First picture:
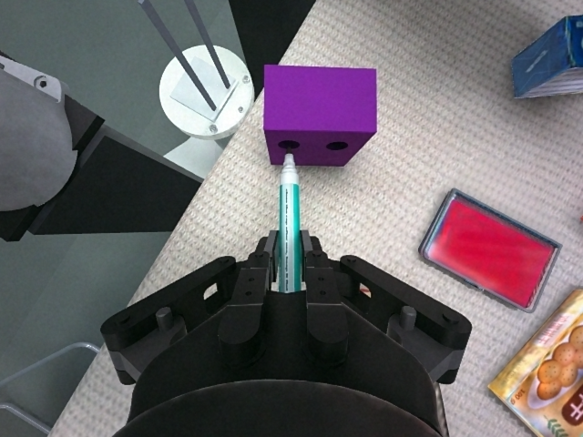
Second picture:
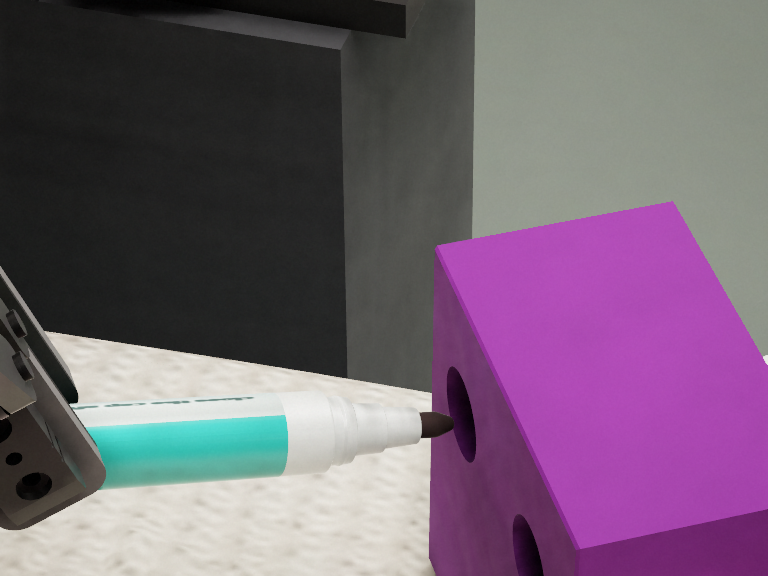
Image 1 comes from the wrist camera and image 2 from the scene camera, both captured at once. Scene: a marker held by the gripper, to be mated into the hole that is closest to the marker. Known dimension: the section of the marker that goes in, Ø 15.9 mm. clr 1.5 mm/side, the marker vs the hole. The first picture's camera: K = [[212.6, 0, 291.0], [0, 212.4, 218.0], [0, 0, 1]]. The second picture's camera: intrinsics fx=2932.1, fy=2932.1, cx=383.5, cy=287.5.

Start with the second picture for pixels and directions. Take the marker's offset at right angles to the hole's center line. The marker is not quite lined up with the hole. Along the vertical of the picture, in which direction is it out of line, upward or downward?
Downward
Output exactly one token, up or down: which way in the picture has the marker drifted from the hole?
down
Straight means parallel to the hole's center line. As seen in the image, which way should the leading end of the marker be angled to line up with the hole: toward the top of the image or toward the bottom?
top
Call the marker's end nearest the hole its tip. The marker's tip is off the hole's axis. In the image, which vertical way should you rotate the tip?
Up
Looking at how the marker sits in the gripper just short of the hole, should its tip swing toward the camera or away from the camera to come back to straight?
Its tip should swing 8.4° toward the camera.
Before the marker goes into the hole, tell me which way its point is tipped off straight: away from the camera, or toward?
Away
